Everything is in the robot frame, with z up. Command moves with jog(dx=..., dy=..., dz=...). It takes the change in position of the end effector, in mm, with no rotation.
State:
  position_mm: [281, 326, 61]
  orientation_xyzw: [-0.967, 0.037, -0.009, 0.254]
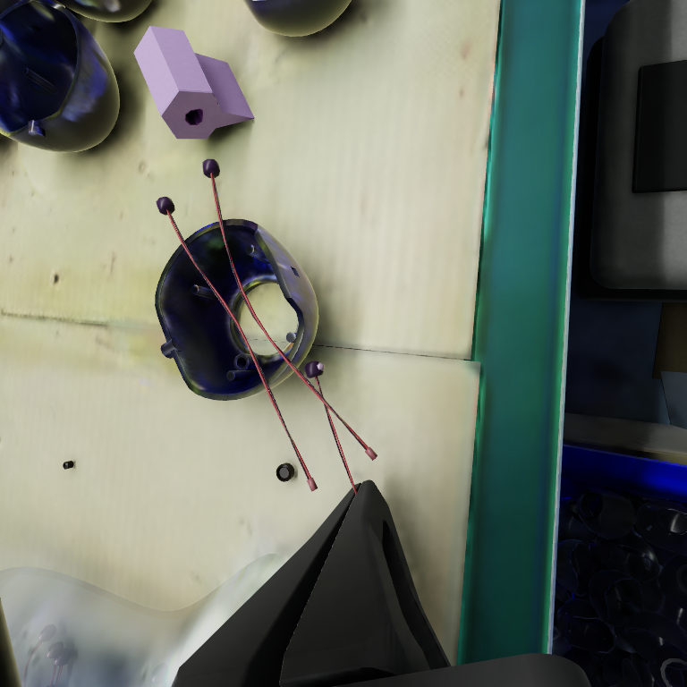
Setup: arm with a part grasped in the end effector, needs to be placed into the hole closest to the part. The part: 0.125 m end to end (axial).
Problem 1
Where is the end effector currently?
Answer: [281, 326, 61]
